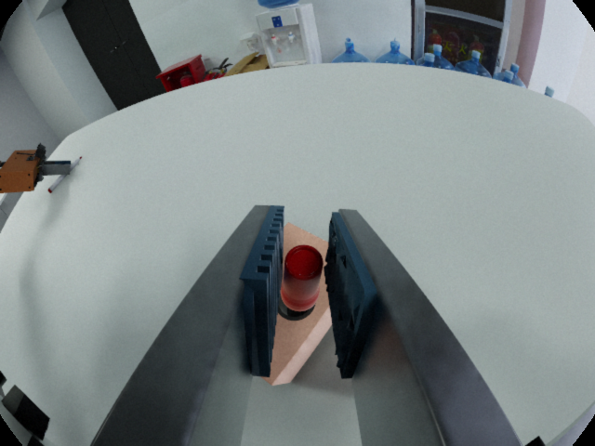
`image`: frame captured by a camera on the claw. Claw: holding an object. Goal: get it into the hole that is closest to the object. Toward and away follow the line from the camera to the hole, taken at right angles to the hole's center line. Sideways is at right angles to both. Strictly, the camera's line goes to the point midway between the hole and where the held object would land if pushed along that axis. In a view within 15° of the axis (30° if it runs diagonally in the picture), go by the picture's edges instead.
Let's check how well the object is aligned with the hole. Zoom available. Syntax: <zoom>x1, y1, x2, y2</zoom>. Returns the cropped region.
<zoom>220, 240, 370, 390</zoom>
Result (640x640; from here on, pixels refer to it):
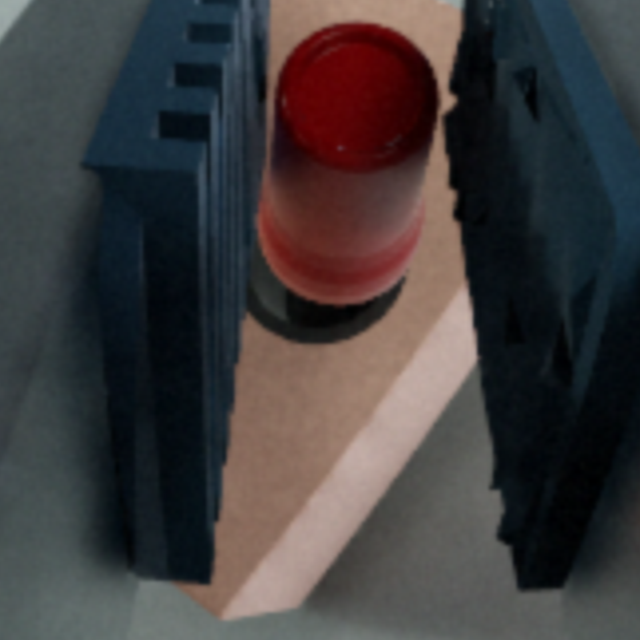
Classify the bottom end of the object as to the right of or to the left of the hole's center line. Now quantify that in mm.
3.2 mm right
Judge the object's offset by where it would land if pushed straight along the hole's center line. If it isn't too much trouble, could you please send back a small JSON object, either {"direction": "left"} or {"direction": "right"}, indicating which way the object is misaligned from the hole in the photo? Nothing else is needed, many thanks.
{"direction": "right"}
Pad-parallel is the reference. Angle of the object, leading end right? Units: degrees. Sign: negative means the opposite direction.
0
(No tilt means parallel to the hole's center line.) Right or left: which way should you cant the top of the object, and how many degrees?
Left, 9 degrees
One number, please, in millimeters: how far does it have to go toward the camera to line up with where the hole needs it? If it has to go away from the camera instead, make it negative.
-5.3 mm
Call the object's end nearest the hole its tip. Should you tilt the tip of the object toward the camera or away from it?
toward
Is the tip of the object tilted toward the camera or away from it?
away
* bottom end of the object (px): [339, 228]
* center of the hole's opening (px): [319, 258]
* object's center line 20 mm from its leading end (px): [349, 156]
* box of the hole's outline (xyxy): [248, 191, 392, 328]
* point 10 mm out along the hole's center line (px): [299, 230]
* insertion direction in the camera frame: [0.18, 0.56, 0.81]
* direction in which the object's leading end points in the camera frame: [-0.03, 0.52, 0.85]
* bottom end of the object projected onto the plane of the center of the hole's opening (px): [370, 282]
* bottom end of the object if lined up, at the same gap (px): [279, 201]
